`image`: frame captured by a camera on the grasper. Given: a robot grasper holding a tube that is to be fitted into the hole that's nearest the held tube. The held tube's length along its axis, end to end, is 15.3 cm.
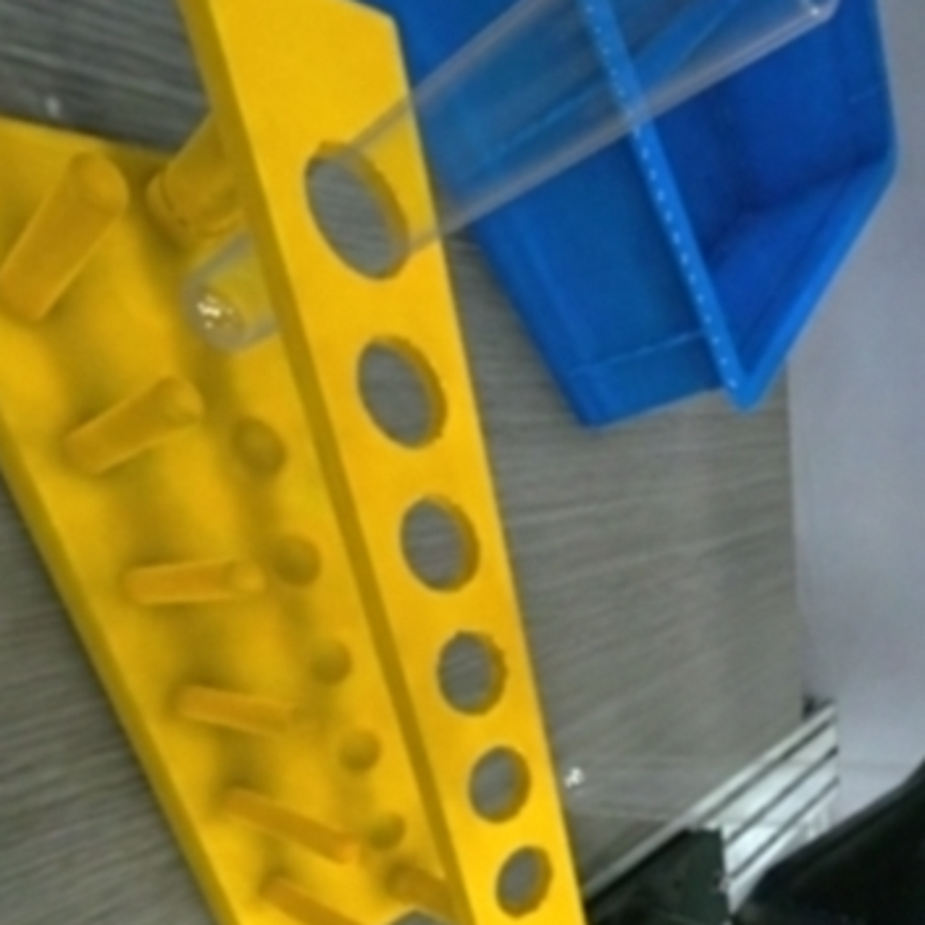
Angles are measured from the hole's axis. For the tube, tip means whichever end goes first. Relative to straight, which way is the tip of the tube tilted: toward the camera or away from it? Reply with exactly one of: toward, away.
toward
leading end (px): [560, 783]
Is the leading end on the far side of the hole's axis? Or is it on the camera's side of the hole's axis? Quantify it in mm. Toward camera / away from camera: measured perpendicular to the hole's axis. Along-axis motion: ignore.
camera's side, 2.0 mm
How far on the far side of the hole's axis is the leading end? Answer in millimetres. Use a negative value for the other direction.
-2.0
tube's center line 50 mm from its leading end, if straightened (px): [727, 820]
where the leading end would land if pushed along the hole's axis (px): [499, 770]
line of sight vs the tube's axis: 54°
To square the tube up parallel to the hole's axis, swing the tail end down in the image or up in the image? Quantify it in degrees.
down, 8°
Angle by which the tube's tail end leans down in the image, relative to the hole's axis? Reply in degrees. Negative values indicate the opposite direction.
-8
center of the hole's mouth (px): [501, 784]
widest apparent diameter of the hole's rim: 78 px
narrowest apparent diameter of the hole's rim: 61 px
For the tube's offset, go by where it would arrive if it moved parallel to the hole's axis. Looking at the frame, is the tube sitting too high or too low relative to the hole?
Too high
